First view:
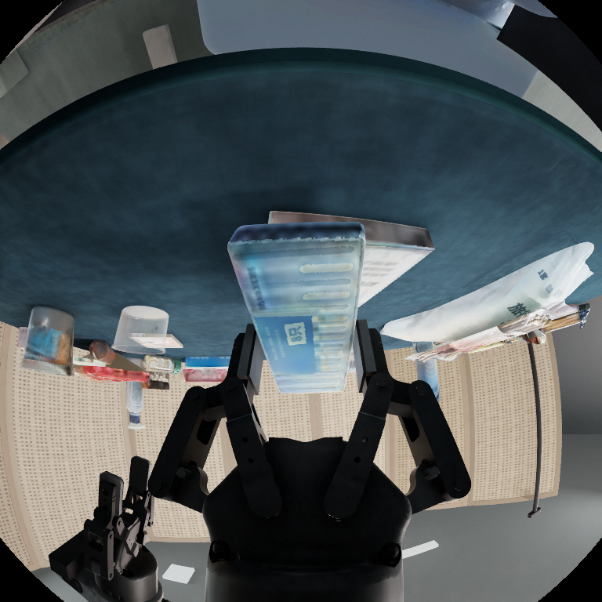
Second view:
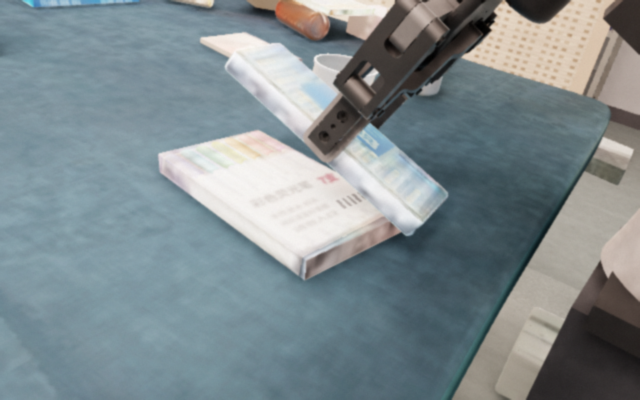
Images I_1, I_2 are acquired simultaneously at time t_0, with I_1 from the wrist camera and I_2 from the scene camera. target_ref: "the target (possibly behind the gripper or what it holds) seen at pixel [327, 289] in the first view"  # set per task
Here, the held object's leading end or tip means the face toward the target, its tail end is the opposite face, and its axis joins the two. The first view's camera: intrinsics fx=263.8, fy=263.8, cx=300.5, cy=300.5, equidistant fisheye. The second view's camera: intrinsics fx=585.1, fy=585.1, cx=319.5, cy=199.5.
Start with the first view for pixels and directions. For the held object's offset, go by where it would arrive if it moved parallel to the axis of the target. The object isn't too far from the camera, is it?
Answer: No, it isn't.
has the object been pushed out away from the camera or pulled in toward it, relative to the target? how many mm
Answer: pulled in toward the camera, 24 mm
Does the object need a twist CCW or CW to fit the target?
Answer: It needs a 15° twist CW.
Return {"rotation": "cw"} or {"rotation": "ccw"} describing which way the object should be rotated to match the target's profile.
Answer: {"rotation": "cw"}
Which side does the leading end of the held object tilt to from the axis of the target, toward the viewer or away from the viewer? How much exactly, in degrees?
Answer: 24° away
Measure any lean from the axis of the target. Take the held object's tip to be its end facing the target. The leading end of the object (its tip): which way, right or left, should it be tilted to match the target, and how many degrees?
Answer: Left, 2°
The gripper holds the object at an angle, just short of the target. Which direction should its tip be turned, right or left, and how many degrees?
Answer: Left, 2 degrees
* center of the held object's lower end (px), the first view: (308, 327)
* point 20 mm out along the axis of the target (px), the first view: (330, 316)
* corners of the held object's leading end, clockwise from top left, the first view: (235, 224), (364, 216), (345, 377), (280, 379)
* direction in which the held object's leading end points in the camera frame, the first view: [0.00, -0.74, 0.67]
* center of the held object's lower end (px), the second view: (332, 141)
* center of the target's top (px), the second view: (280, 182)
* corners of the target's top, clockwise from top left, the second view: (151, 152), (262, 128), (410, 211), (306, 260)
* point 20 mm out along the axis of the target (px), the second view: (284, 153)
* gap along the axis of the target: 32 mm
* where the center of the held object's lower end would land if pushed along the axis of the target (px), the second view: (323, 186)
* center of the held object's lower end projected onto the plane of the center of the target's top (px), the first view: (304, 279)
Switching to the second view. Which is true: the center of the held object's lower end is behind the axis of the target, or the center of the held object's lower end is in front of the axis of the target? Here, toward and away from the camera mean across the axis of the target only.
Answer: behind
